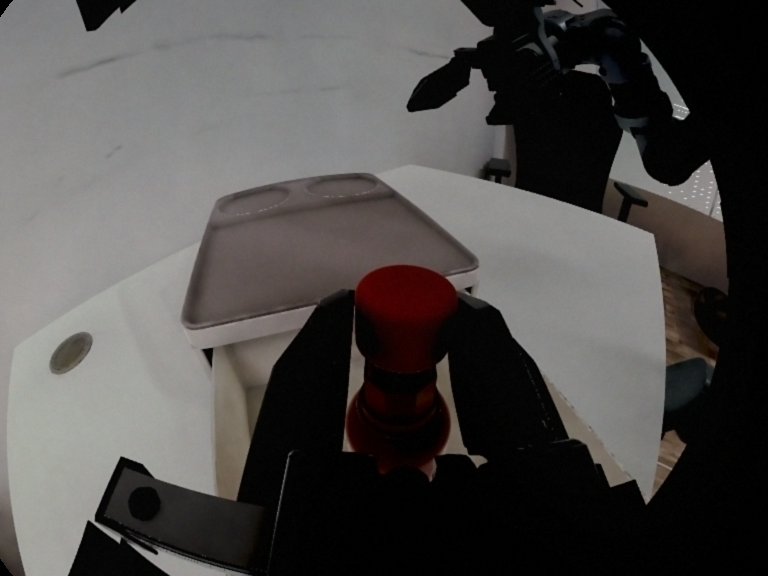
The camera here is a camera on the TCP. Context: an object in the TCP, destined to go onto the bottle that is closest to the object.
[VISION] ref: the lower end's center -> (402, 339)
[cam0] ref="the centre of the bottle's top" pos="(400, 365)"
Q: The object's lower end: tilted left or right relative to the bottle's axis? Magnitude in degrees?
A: 3 deg left
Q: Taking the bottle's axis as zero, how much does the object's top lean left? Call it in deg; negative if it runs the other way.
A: -3
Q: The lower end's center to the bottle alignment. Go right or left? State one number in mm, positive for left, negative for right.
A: 0.3
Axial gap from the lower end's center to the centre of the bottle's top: 6.7 mm
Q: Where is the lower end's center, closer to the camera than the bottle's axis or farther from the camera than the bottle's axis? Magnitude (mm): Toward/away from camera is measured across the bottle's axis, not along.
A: 5.4 mm farther
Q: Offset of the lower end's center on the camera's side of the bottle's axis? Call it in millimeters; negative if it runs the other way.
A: -5.4
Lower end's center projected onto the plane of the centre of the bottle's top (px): (401, 353)
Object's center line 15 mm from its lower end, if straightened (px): (403, 302)
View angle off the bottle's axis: 41 deg
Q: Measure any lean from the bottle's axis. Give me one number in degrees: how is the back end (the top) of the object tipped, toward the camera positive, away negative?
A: -2°
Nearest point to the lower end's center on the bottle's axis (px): (401, 351)
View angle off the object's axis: 49 deg
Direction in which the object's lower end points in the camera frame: [-0.04, 0.84, 0.54]
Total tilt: 4 deg
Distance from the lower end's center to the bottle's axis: 5.4 mm
